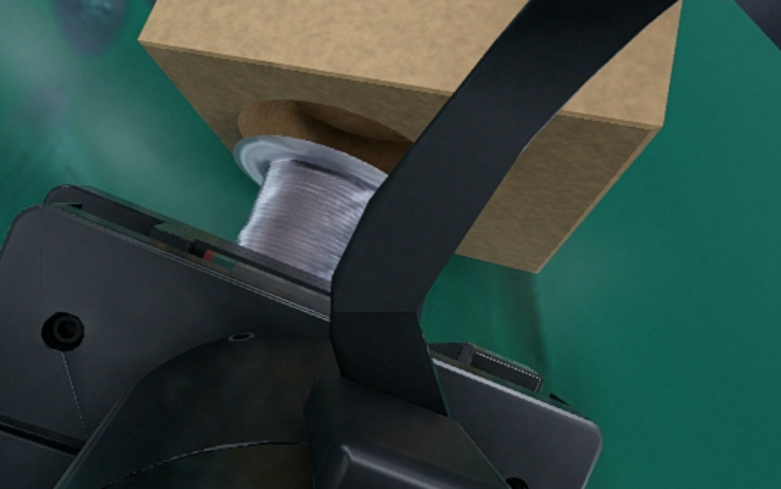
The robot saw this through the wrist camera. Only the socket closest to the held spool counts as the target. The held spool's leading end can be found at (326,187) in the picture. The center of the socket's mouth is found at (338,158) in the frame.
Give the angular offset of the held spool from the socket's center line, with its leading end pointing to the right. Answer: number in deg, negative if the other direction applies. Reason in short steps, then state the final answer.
Leading end at (326,187)
20 mm back along its center line: (305,240)
If it were straight, that would be at (308,241)
The difference has a component of 3.1 px to the left
At about 3.05 px/mm, that's 3.1 / 3.05 = 1.0 mm
Its tail end leans asin(1.0 / 20) = 3° that way, so its leading end points to the right
So: 3

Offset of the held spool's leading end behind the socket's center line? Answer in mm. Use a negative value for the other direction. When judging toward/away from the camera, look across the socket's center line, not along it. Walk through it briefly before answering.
Leading end at (326,187), socket at (338,158)
Gap along the axis ≈ 6.9 mm
Pushed straight in, it lands at (333,169)
Its miss has a component of 11.6 px away from the viewer
Scale that way ≈ 1.11 px/mm
Offset = 11.6 / 1.11 = 10.5 mm
So: 10.5

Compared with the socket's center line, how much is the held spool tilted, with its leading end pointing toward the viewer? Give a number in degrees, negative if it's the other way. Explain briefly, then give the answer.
If it were straight, the held spool would be seen about 71° from end-on
It's seen about 70° from end-on
Its tail end leans 71 - 70 = 1° toward the viewer, so its leading end points away from the viewer
So: -1

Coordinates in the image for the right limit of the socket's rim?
(436,192)

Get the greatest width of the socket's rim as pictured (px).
213 px

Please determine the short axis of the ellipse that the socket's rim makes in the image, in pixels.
80 px

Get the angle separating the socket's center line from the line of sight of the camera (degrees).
68°

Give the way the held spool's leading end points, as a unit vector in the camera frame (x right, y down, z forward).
[0.34, -0.90, 0.28]

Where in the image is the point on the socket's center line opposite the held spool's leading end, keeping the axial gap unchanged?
(331,177)
